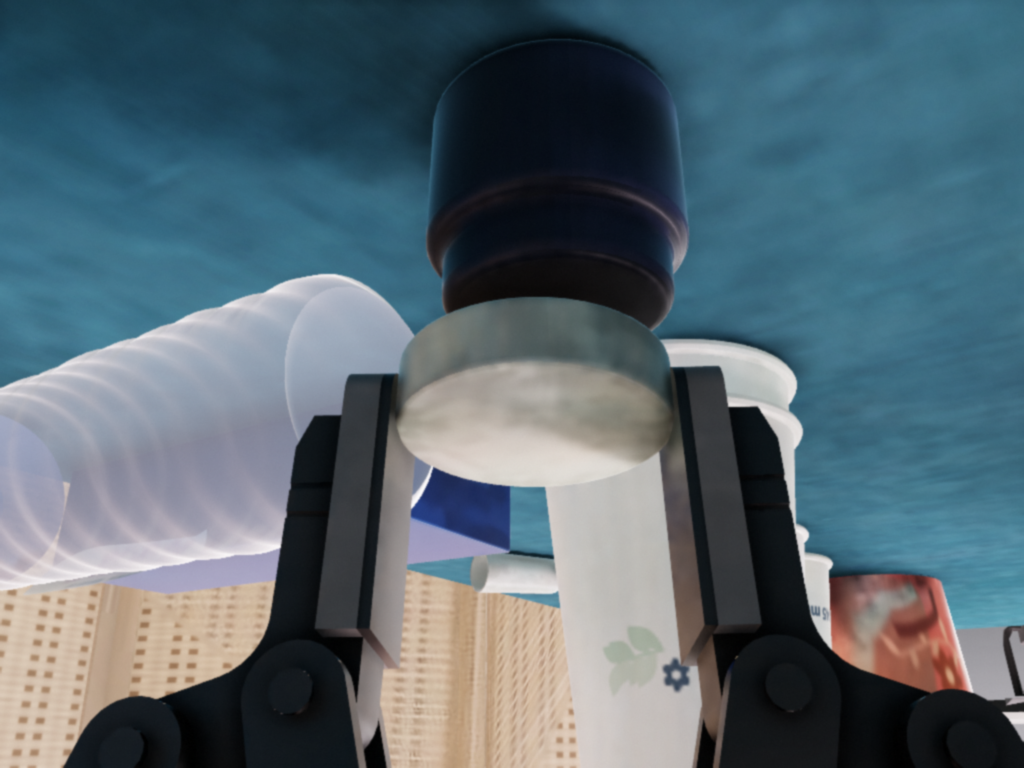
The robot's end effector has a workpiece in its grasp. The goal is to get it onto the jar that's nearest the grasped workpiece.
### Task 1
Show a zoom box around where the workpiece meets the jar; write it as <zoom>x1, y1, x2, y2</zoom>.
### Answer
<zoom>330, 140, 750, 560</zoom>
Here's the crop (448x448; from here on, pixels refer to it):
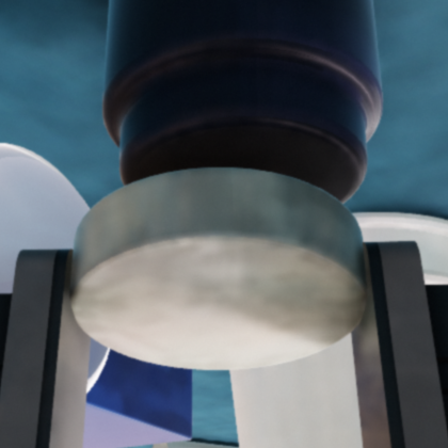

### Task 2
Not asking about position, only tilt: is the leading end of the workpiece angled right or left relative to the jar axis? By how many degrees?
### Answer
0 degrees

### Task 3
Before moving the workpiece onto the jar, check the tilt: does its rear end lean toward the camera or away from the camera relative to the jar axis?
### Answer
toward

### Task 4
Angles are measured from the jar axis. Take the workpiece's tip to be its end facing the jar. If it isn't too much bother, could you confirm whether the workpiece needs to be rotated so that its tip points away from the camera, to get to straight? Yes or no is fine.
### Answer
No

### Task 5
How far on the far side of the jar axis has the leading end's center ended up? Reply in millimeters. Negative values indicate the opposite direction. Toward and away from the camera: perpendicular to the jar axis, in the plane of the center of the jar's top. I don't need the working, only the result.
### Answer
+3.3

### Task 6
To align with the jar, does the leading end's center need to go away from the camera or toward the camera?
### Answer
toward
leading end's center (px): (217, 248)
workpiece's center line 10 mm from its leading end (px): (218, 312)
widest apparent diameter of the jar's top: 245 px
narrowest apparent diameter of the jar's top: 115 px
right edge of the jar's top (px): (366, 182)
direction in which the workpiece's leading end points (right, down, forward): [0.00, -0.87, 0.50]
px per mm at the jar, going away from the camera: 3.3
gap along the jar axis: 8.3 mm
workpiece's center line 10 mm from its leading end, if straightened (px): (218, 315)
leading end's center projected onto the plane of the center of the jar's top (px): (217, 194)
